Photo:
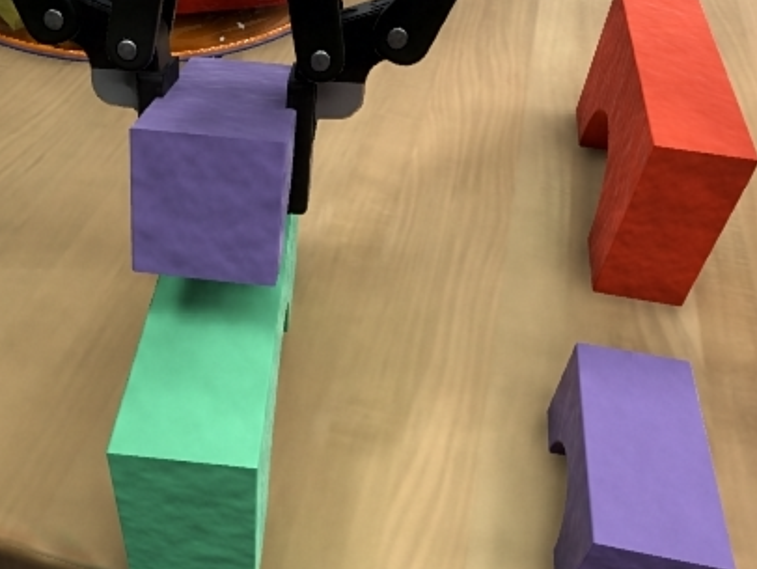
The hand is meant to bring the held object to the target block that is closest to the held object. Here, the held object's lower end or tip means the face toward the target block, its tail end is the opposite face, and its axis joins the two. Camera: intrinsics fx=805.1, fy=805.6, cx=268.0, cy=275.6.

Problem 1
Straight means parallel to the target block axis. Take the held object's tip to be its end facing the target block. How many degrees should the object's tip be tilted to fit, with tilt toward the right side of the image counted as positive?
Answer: 3°
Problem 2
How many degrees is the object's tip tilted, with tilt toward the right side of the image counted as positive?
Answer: -3°
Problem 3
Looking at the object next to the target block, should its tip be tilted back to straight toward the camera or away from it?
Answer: Its tip should be tilted back away from the camera.
